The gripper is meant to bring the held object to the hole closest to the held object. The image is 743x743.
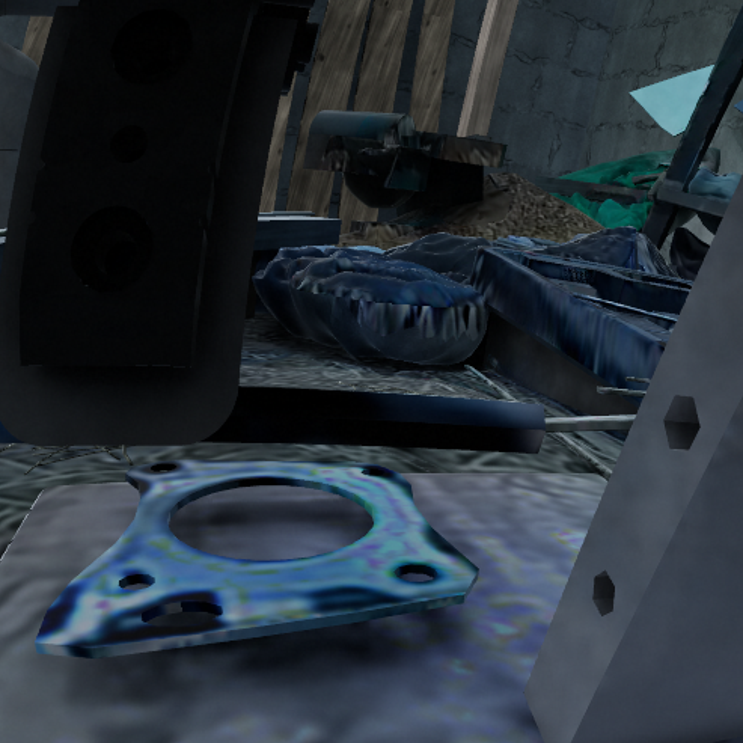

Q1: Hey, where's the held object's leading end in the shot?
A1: x=535, y=428
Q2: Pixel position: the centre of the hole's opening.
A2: x=681, y=423
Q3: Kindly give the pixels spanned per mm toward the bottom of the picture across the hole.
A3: 8.6
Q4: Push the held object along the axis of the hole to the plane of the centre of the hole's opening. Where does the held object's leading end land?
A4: x=676, y=436
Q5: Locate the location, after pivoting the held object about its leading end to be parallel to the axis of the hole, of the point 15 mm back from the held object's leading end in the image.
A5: x=397, y=423
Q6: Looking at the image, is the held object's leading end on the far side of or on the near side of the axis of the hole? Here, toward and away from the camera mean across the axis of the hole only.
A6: Far side
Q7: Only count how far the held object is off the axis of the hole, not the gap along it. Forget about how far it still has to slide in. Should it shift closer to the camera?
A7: Yes
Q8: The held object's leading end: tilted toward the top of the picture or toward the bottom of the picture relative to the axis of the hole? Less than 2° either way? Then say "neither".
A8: neither
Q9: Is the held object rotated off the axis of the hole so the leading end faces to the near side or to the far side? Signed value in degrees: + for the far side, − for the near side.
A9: -3
